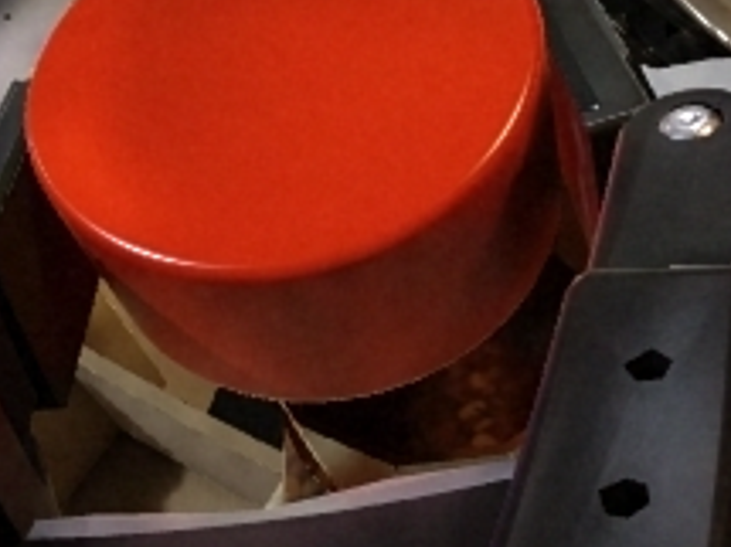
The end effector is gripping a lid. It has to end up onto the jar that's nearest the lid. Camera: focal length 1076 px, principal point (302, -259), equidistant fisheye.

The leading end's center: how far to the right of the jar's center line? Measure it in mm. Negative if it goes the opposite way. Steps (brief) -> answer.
Leading end at (329, 204), jar at (439, 286)
Gap along the axis ≈ 12.4 mm
Pushed straight on, it lands at (348, 256)
Its miss has a component of 78.9 px left
Scale that way ≈ 7.97 px/mm
Offset = 78.9 / 7.97 = 9.9 mm
Answer: -9.9

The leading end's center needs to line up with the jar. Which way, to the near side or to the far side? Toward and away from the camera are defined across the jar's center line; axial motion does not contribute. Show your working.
Leading end at (329, 204), jar at (439, 286)
Gap along the axis ≈ 12.4 mm
Pushed straight on, it lands at (348, 256)
Its miss has a component of 54.8 px to the far side
Scale that way ≈ 6.54 px/mm
Offset = 54.8 / 6.54 = 8.4 mm
Answer: near side
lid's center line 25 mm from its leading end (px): (280, 74)
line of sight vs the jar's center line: 30 deg
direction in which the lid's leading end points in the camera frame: [0.22, 0.83, 0.51]
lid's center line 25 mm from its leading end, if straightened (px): (283, 73)
